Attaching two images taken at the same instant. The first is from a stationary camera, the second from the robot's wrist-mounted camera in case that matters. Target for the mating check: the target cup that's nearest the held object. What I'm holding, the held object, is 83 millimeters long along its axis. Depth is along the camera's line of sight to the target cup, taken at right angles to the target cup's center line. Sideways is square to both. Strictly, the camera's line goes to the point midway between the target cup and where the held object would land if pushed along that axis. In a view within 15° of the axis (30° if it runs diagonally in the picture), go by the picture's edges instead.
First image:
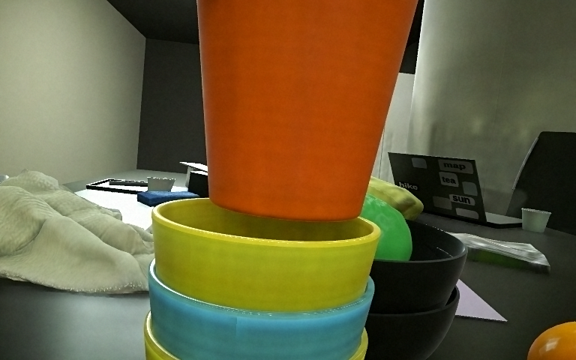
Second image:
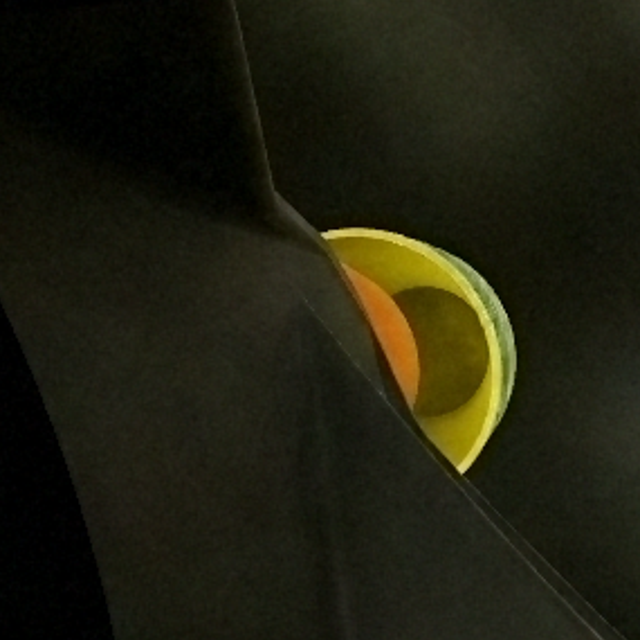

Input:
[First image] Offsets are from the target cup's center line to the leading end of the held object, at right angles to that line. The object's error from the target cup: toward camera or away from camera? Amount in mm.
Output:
Away from camera, 6 mm.
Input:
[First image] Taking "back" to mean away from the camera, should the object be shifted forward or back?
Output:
forward
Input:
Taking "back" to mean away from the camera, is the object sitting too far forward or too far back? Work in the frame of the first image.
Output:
too far back
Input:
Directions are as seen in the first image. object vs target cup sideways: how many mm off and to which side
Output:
6 mm, right
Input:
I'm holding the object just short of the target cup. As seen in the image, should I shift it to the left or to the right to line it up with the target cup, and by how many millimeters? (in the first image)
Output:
To the left, 6 mm
